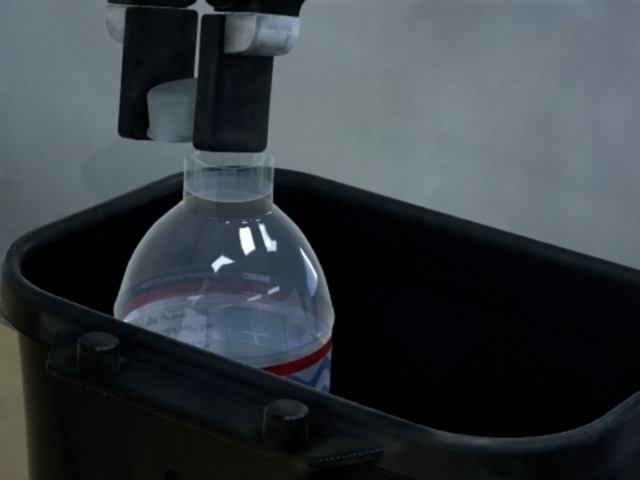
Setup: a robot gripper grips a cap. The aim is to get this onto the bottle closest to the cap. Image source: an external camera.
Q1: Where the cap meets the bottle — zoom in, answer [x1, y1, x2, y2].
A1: [80, 10, 300, 230]
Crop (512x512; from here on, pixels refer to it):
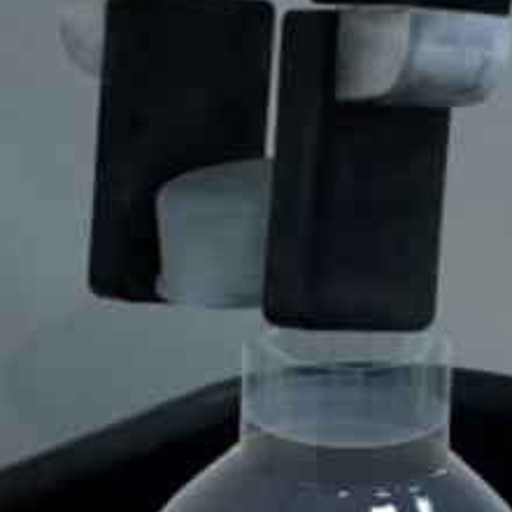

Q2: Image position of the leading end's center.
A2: (279, 279)

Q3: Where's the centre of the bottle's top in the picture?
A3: (347, 341)

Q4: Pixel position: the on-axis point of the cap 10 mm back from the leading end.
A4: (270, 197)

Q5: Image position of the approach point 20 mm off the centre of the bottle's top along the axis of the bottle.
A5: (352, 183)

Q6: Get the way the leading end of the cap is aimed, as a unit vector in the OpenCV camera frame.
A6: [0.09, 0.96, 0.28]

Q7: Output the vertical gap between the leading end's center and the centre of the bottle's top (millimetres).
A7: 10

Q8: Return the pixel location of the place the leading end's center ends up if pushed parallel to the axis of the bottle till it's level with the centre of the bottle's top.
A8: (277, 355)

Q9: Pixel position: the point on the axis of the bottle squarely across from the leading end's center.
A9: (350, 265)

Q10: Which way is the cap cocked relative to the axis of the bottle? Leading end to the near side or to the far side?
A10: Near side

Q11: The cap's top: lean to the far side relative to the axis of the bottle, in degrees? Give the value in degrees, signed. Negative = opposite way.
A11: +5

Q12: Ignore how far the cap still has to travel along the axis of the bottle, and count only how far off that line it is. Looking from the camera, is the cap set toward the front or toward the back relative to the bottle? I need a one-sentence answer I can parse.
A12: It is set toward the front.
